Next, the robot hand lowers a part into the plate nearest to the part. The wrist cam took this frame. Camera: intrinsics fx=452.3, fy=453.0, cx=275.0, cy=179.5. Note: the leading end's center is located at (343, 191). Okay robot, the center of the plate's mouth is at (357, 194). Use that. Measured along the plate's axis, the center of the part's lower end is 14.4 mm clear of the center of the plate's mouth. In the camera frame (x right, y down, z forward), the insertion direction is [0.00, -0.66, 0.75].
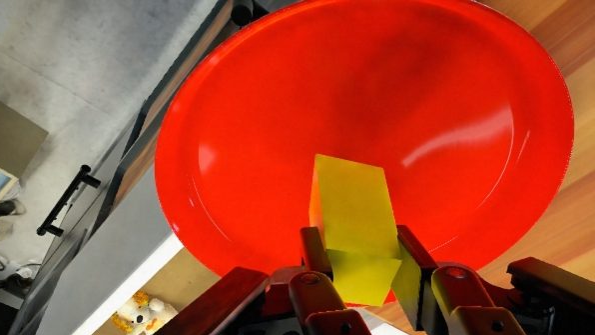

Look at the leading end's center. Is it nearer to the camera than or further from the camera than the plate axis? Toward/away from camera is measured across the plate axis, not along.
Nearer
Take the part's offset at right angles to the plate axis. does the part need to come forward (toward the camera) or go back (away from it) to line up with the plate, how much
back, 17.1 mm
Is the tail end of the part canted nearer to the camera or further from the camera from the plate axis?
Further
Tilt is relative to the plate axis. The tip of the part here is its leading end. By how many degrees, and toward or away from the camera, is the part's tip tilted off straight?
10.9 degrees, toward the camera.
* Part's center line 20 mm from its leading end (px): (350, 233)
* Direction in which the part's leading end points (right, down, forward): [-0.03, -0.79, 0.62]
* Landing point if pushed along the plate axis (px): (339, 168)
